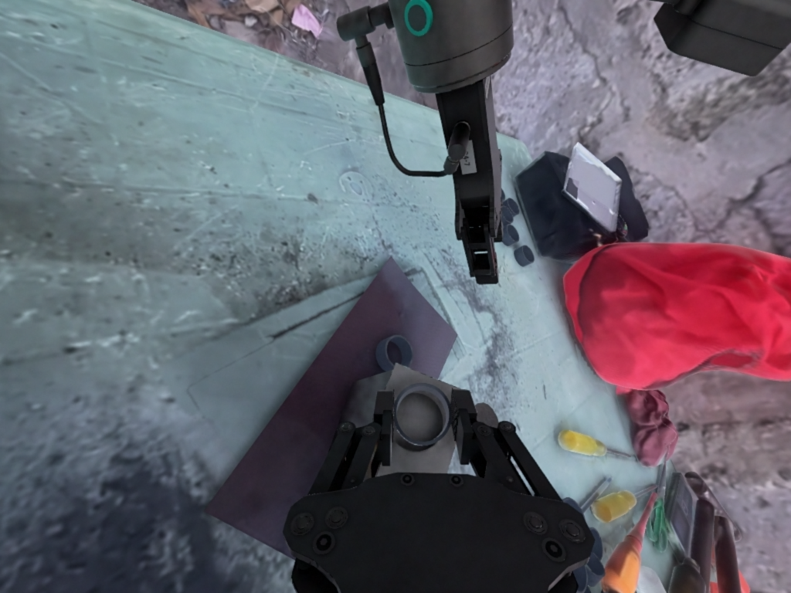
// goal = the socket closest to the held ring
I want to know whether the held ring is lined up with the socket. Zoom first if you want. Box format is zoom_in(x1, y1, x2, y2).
zoom_in(380, 340, 500, 460)
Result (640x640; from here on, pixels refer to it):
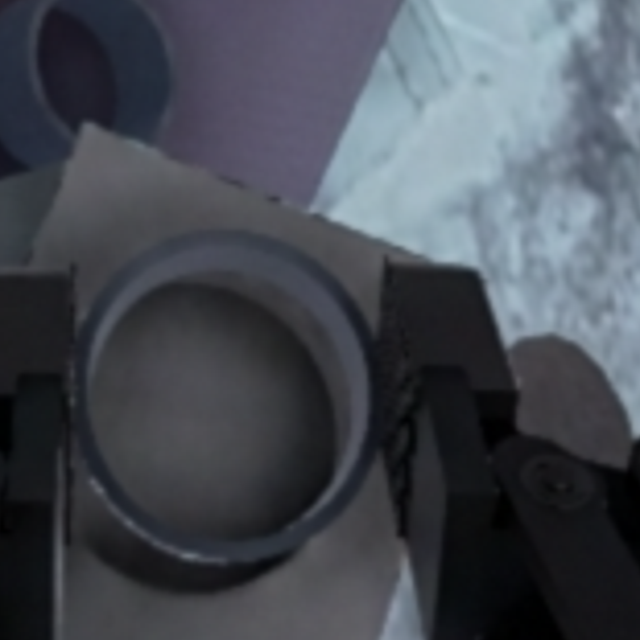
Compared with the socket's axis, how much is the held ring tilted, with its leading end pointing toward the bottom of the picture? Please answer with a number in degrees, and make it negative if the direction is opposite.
0
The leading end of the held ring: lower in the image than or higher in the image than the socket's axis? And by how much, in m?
0.001 m higher
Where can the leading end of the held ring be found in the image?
[220, 403]
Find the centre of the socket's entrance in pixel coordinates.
[191, 426]
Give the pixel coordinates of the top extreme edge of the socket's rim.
[187, 269]
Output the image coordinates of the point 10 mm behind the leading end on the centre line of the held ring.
[225, 393]
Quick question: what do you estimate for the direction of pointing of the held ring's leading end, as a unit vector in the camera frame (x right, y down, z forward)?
[0.03, 0.42, 0.91]
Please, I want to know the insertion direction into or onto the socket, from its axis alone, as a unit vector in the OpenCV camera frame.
[0.02, 0.42, 0.91]
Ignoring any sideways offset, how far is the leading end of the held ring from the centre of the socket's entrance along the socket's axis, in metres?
Can't tell exactly from nearly end-on: about 0.000 to 0.015 m. A side view would help.
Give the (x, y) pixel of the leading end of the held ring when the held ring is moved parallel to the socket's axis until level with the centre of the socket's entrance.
[215, 412]
